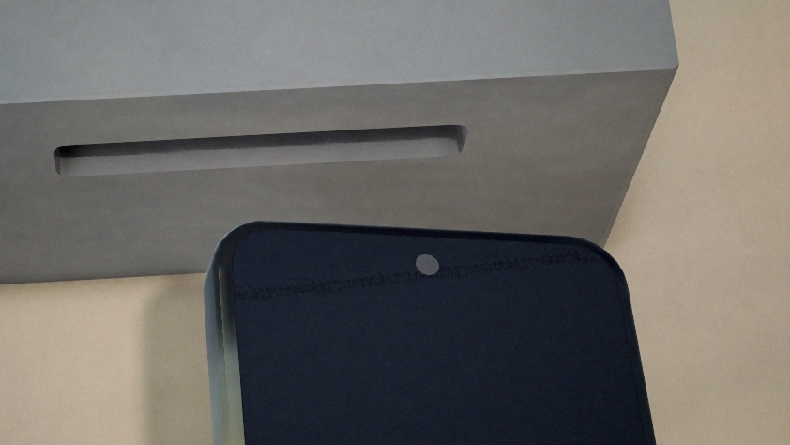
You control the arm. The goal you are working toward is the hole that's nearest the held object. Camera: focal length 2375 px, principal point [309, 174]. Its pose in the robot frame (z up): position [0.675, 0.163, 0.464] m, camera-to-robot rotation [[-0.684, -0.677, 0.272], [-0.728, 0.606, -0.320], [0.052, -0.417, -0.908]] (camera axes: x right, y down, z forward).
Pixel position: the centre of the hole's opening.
[261, 150]
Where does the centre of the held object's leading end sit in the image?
[412, 241]
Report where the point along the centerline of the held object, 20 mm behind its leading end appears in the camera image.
[424, 337]
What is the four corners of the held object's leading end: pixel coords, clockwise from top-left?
[237, 213], [598, 233], [577, 268], [224, 250]
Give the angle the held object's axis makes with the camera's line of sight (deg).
58.4
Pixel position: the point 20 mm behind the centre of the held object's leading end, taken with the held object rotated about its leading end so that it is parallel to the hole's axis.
[423, 345]
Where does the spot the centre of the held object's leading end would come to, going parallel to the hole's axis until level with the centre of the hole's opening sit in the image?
[399, 124]
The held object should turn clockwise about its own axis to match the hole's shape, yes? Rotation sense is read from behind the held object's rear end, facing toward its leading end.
No
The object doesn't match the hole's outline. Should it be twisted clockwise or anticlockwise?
anticlockwise
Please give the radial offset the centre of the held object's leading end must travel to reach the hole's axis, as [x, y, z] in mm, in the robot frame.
[15.9, 19.9, -8.4]
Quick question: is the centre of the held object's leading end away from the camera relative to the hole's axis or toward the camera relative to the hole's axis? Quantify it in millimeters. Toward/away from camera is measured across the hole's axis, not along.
5.8 mm toward
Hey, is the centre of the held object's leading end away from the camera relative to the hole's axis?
No
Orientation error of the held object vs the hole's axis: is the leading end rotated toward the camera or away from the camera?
Away
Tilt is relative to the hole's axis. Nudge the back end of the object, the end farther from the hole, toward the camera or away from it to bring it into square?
Away from it
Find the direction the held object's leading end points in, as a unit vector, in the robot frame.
[0.77, -0.62, -0.16]
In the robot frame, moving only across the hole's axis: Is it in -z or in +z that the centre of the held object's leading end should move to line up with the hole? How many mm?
8.4 mm -z
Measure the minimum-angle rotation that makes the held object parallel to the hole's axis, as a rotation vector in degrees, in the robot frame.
[-6, -7, 1]
